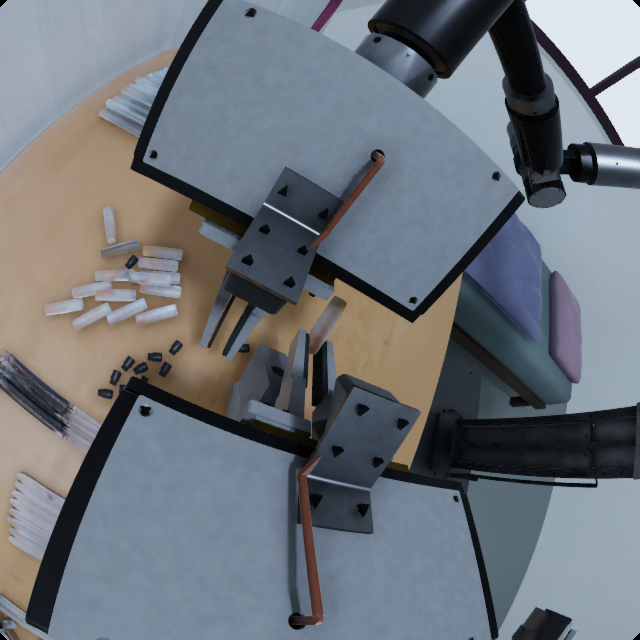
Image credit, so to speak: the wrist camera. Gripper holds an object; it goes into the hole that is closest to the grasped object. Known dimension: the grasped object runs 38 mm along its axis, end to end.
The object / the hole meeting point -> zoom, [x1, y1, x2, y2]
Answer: [220, 280, 350, 410]
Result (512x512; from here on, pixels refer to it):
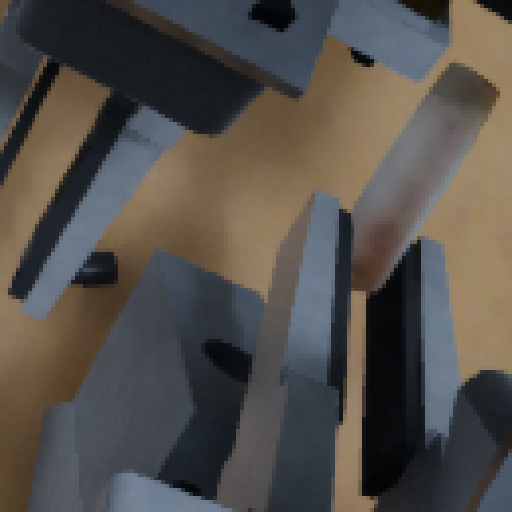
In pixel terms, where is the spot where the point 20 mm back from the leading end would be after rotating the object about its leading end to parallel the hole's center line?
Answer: (414, 171)
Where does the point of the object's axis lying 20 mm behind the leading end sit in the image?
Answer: (413, 175)
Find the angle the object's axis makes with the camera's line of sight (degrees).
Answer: 67
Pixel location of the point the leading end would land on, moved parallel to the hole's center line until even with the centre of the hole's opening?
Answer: (280, 389)
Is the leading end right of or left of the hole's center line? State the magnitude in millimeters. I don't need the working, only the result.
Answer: 9 mm right
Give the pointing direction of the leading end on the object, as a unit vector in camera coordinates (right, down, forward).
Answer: [-0.51, 0.81, 0.29]
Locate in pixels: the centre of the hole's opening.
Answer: (235, 362)
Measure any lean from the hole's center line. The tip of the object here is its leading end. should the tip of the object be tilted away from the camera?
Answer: no
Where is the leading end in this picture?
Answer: (349, 277)
